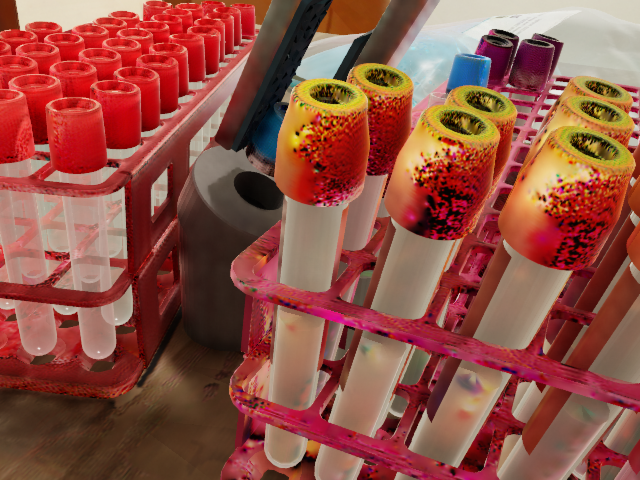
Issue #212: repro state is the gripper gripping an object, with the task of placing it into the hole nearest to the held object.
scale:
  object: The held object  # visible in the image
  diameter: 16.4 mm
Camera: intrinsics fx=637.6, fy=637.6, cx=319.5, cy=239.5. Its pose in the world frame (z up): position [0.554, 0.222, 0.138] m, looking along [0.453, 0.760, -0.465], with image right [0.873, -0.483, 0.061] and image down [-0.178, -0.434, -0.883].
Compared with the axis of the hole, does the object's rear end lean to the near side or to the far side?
far side

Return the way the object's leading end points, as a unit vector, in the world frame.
[-0.28, 0.35, -0.89]

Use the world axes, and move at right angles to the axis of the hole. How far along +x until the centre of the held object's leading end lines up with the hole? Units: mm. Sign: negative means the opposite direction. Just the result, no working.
1.8

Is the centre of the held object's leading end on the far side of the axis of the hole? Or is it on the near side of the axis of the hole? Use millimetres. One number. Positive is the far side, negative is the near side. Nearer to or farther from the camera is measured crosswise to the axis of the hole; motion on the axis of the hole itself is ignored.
-0.7
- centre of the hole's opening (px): [259, 190]
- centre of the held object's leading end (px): [268, 161]
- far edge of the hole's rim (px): [266, 176]
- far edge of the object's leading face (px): [274, 150]
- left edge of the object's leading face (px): [245, 148]
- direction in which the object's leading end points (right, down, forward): [-0.47, 0.69, 0.55]
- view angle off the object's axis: 60 deg
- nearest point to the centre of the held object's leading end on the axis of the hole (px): [274, 163]
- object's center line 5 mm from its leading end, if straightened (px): [274, 149]
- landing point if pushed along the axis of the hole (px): [254, 188]
